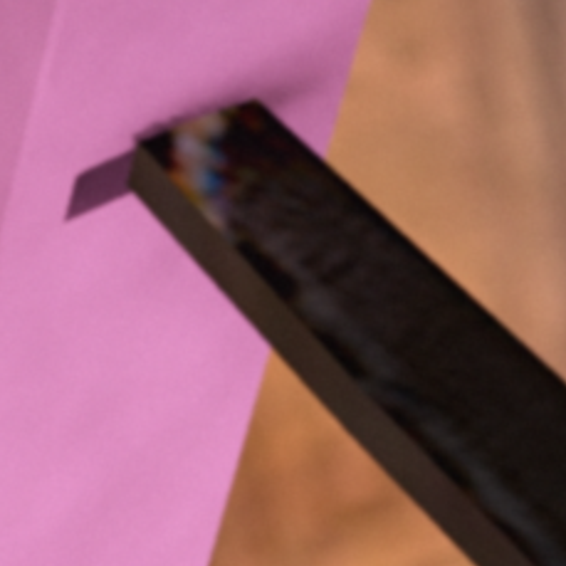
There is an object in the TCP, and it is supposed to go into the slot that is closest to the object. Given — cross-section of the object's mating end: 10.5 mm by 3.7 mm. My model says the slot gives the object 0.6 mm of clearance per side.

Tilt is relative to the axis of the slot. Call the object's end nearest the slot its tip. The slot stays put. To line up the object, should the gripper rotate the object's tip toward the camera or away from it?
Rotate the tip 5.5° toward the camera.
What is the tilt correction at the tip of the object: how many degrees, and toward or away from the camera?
5.5° toward the camera
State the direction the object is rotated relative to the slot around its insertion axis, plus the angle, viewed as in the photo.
clockwise, 7.9°
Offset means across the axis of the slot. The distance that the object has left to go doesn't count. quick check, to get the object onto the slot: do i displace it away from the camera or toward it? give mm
away from the camera, 0.7 mm
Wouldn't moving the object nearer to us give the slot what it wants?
No
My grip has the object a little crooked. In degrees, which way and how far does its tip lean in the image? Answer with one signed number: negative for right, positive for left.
5.7°
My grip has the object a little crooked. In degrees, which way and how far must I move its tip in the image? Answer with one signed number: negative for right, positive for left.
-5.7°
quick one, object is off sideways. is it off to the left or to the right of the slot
to the right
